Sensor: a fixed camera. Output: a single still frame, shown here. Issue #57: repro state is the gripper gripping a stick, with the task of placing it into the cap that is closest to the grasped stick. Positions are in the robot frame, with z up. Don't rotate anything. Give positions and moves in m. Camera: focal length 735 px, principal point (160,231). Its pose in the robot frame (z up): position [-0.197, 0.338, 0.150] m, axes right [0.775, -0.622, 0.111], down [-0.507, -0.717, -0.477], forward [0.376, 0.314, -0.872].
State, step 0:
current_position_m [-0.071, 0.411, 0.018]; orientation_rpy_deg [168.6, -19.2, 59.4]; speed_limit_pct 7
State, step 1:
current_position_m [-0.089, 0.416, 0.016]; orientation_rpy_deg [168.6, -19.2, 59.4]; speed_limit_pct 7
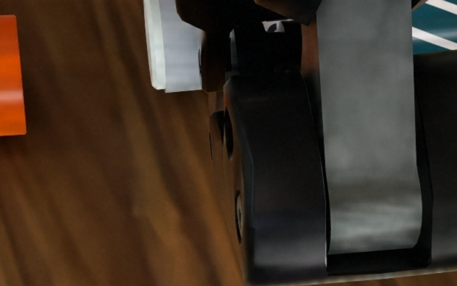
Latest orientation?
[168.6, -19.2, 59.4]
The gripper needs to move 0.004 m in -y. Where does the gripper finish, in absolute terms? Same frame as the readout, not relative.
[-0.089, 0.412, 0.016]
